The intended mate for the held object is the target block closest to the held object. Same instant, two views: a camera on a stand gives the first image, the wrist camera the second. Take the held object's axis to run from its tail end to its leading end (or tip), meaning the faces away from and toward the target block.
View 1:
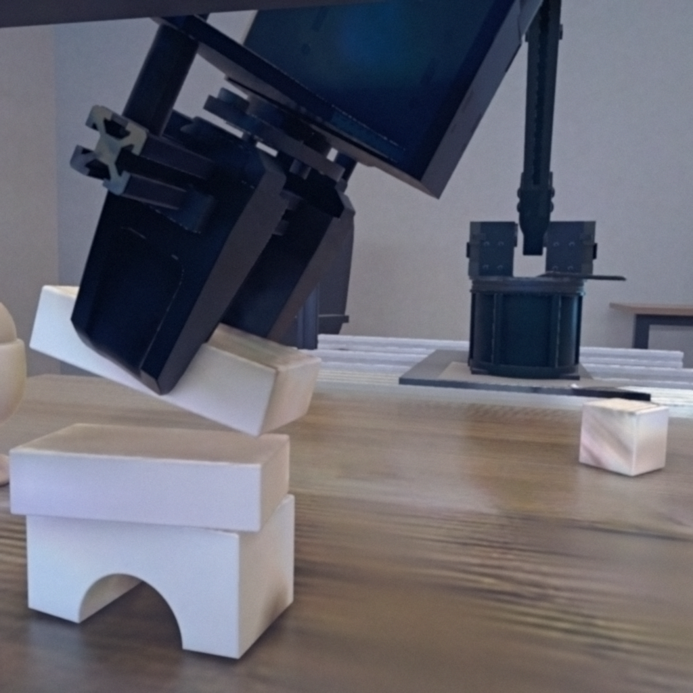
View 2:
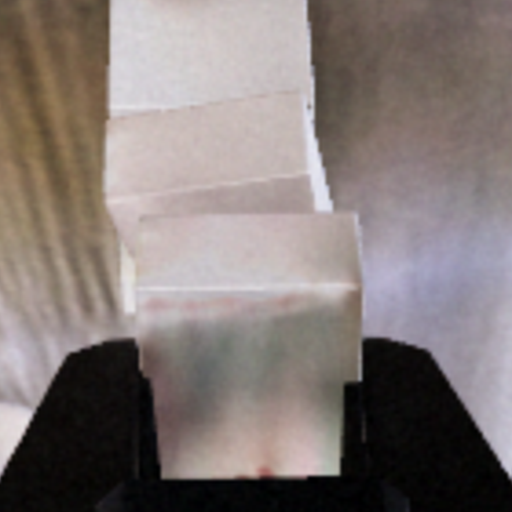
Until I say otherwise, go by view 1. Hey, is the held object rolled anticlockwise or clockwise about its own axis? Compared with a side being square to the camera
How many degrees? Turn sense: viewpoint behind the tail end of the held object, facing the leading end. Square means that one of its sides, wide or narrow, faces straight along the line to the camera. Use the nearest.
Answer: Clockwise, 29 degrees
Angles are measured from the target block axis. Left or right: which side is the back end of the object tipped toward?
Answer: Right
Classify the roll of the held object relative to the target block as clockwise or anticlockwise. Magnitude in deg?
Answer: Clockwise, 10 degrees
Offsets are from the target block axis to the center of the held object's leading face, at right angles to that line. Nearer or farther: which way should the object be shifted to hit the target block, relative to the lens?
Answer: Farther
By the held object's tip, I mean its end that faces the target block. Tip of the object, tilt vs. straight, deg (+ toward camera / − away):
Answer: -7°
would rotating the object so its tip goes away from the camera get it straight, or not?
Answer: no
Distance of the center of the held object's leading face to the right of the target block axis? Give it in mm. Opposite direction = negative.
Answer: +3
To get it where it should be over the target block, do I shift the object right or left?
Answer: left
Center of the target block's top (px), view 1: (158, 441)
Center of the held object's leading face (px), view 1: (172, 383)
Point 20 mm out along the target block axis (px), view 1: (157, 359)
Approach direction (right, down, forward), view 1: [-0.02, 0.99, 0.10]
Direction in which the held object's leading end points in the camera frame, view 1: [-0.28, 0.95, 0.15]
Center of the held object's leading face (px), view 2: (251, 365)
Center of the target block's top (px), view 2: (244, 296)
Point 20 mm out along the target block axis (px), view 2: (249, 412)
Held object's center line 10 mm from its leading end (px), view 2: (252, 417)
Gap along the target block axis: 15 mm
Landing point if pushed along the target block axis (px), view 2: (247, 281)
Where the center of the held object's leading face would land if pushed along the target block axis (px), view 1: (172, 443)
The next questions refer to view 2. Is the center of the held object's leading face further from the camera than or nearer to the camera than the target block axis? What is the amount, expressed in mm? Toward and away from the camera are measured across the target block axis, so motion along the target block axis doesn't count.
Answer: Nearer, 4 mm
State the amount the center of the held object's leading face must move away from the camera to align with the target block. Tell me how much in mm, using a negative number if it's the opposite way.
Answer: +4
